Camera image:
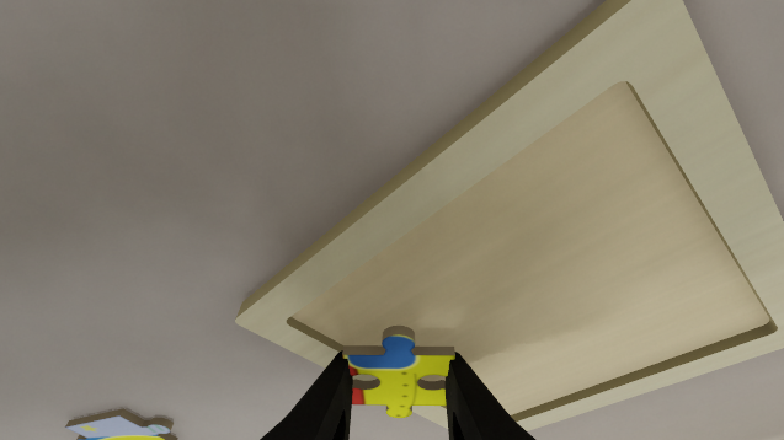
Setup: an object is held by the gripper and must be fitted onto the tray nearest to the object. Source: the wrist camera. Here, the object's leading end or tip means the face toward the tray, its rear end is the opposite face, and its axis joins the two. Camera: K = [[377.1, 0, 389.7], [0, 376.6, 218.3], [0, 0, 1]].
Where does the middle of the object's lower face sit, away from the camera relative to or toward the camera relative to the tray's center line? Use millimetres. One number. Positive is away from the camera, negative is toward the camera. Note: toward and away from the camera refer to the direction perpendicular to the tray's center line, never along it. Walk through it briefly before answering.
Leading end at (398, 373), tray at (526, 317)
Gap along the axis ≈ 3.8 mm
Pushed straight on, it lands at (398, 361)
Its miss has a component of 31.6 px away from the camera
Scale that way ≈ 2.08 px/mm
Offset = 31.6 / 2.08 = 15.2 mm
Answer: +15.2
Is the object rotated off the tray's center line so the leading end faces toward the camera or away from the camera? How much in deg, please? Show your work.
If it were straight, the object would be seen about 61° from end-on
It's seen about 62° from end-on
Its rear end leans 62 - 61 = 1° away from the camera, so its leading end points toward the camera
Answer: 1° toward
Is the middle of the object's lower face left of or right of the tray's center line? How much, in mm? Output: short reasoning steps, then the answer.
Leading end at (398, 373), tray at (526, 317)
Gap along the axis ≈ 3.8 mm
Pushed straight on, it lands at (398, 361)
Its miss has a component of 131.6 px left
Scale that way ≈ 3.67 px/mm
Offset = 131.6 / 3.67 = 35.9 mm
Answer: 35.9 mm left
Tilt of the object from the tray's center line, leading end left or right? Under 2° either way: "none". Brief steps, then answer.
Leading end at (398, 373)
10 mm back along its center line: (398, 409)
If it were straight, that would be at (398, 409)
The difference has a component of 0.1 px left
At about 3.72 px/mm, that's 0.1 / 3.72 = 0.0 mm
Its rear end leans asin(0.0 / 10) = 0° that way
Answer: none
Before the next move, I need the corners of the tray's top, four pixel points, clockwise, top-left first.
(284, 313), (619, 67), (773, 322), (486, 424)
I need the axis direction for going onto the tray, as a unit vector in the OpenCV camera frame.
[0.02, -0.63, 0.78]
